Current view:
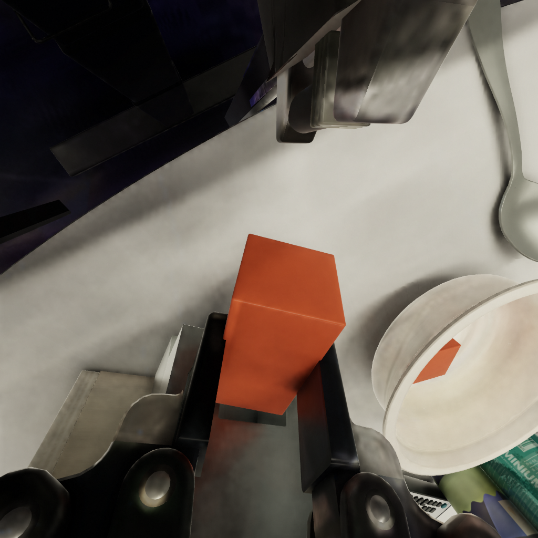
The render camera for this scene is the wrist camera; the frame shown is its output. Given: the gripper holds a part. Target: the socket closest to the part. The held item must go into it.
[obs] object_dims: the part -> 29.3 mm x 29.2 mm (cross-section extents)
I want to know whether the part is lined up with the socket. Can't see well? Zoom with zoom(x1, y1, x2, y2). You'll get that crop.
zoom(130, 160, 440, 470)
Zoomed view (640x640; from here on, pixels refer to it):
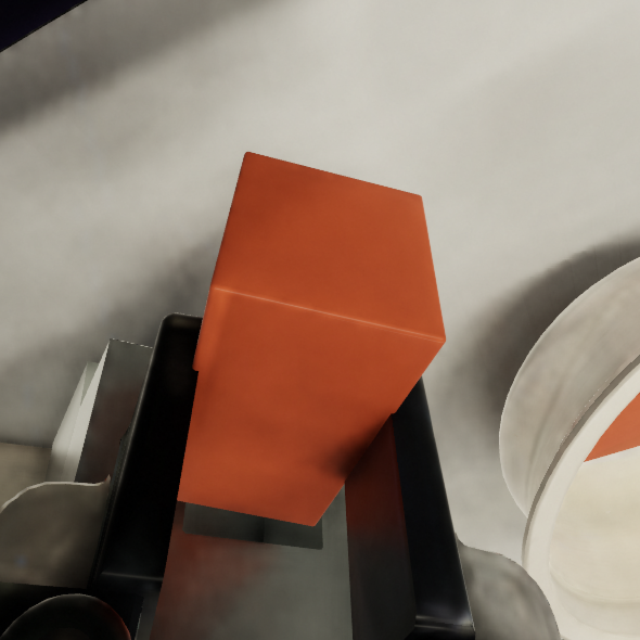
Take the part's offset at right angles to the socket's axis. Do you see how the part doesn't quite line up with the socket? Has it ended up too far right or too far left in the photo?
It's ended up too far left.
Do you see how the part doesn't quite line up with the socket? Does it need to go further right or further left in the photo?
It needs to go further right.
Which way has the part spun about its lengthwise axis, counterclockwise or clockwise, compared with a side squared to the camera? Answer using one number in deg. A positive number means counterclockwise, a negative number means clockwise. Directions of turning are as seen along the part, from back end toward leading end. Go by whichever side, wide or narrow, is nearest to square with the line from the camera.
13
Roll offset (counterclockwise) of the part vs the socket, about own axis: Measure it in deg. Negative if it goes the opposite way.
-7
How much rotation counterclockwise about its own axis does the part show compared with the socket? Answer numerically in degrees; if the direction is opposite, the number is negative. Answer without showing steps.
-7
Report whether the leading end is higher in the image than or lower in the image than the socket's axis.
higher
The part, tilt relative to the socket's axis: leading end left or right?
right
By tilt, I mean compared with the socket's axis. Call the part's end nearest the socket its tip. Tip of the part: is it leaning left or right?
Right.
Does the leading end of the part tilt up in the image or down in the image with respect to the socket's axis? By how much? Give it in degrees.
down, 5°
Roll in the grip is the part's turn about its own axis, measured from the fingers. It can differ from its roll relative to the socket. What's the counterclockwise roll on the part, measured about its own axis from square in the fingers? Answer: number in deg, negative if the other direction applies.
-3
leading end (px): (250, 440)
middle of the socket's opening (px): (258, 463)
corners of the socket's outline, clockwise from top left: (199, 384), (318, 409), (323, 550), (182, 532)
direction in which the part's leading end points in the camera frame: [-0.24, 0.73, 0.64]
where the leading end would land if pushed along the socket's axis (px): (238, 451)
